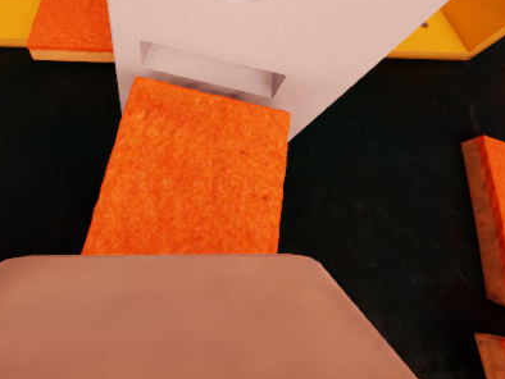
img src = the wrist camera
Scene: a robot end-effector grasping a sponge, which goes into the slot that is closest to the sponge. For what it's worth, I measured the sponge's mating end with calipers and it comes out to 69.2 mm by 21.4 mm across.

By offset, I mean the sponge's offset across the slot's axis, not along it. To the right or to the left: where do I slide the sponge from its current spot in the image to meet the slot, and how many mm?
To the left, 3.1 mm
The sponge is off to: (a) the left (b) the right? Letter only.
b
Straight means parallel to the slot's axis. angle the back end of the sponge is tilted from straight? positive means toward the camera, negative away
-12°
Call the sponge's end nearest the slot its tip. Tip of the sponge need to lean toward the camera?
No
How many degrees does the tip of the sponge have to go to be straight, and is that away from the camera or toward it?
12°, away from the camera
